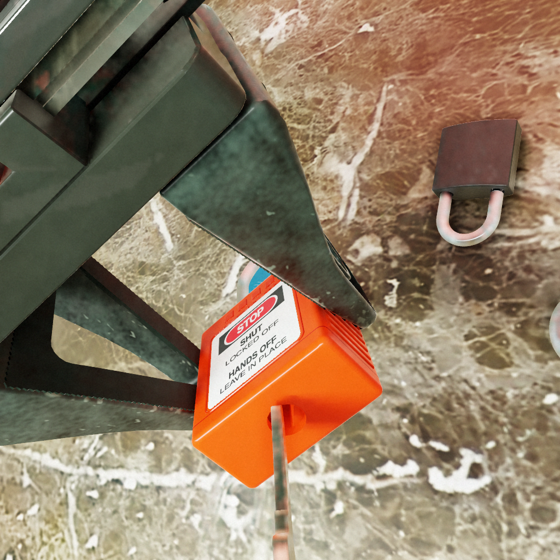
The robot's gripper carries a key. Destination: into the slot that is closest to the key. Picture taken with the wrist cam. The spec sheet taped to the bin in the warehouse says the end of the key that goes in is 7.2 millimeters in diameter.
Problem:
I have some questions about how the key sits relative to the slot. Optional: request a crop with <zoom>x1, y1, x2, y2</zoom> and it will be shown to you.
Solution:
<zoom>190, 360, 370, 540</zoom>
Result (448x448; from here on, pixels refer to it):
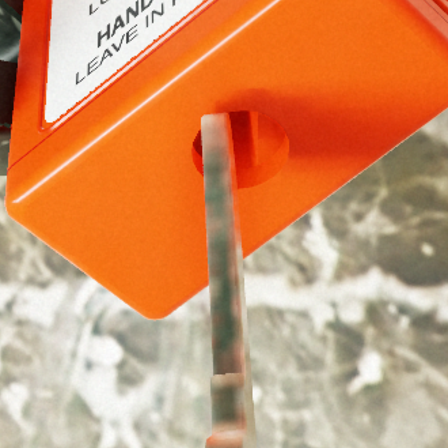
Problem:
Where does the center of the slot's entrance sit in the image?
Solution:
[240, 150]
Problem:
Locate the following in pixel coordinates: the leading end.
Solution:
[217, 124]
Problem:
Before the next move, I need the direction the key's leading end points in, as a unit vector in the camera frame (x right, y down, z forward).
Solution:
[-0.05, -0.50, 0.87]
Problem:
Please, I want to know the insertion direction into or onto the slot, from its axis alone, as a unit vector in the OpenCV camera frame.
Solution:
[-0.07, -0.44, 0.90]
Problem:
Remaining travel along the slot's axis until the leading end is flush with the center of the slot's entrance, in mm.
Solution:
1.0 mm
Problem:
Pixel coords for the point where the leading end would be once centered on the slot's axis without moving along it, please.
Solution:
[241, 157]
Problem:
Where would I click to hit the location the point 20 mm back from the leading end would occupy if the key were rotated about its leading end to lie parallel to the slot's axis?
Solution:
[236, 302]
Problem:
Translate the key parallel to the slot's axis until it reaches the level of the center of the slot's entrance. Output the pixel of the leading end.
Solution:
[216, 117]
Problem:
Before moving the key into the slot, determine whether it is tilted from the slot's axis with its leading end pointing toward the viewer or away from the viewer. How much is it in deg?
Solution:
4° toward
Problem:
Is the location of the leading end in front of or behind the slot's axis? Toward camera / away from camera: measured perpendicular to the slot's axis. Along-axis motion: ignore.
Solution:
in front
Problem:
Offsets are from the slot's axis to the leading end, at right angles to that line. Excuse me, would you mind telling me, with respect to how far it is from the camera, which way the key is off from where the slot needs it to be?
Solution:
Too near the camera
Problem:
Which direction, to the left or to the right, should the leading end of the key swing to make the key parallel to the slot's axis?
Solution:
left
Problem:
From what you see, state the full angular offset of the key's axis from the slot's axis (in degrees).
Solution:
4
